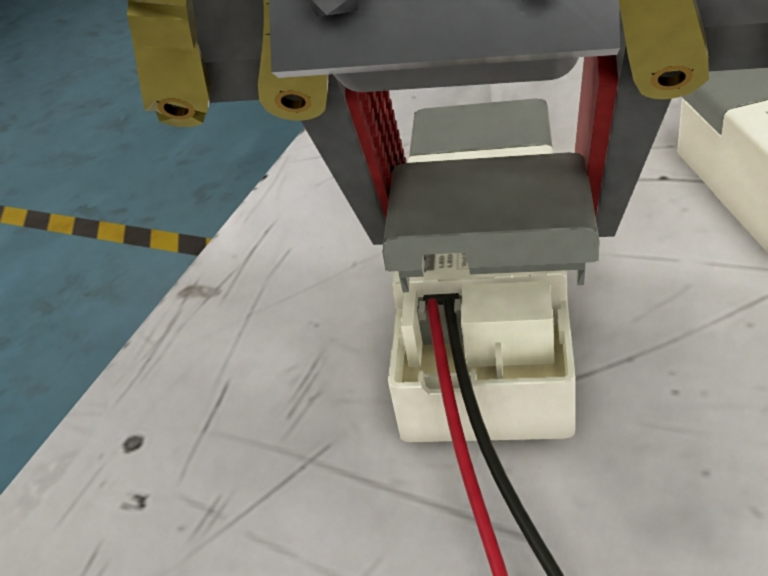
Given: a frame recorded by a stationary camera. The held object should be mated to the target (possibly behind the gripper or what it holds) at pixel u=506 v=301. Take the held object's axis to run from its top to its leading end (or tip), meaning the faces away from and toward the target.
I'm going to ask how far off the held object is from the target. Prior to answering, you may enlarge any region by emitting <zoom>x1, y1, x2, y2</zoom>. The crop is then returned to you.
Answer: <zoom>330, 100, 640, 410</zoom>
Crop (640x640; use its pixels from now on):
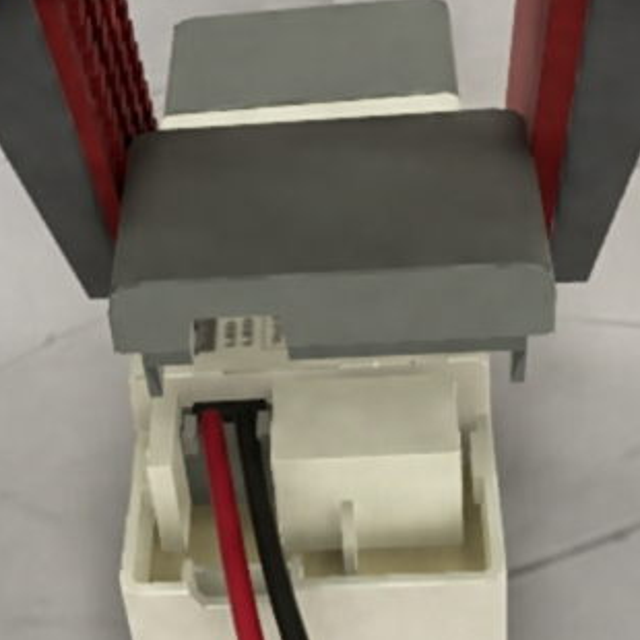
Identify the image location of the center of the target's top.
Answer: (364, 416)
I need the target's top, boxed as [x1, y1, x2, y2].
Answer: [271, 370, 463, 463]
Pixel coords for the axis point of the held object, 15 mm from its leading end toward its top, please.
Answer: (326, 202)
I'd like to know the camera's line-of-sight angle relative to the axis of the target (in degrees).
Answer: 47 deg
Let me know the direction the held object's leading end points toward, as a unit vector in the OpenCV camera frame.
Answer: [0.13, 0.74, 0.66]
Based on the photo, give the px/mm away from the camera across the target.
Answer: 6.3
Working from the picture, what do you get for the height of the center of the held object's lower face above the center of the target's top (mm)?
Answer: 15.9 mm
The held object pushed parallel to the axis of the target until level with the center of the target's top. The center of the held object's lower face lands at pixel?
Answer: (343, 437)
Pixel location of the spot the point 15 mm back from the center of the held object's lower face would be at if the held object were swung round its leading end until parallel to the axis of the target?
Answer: (322, 201)
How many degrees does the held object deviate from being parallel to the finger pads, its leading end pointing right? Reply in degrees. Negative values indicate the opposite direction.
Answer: 0
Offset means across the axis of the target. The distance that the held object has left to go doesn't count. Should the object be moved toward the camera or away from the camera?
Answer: away from the camera
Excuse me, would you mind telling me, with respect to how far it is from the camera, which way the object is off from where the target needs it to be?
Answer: Too near the camera
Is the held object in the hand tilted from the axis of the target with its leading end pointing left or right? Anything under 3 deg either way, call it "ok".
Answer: ok
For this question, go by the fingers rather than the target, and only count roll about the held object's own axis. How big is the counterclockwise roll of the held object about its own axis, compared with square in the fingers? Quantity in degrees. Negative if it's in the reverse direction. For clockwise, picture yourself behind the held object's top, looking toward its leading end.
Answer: 1
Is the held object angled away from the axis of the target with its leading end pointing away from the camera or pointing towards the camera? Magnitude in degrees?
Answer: 0 deg
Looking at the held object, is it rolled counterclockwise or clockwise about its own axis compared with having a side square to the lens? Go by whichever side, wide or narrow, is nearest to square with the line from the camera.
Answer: clockwise
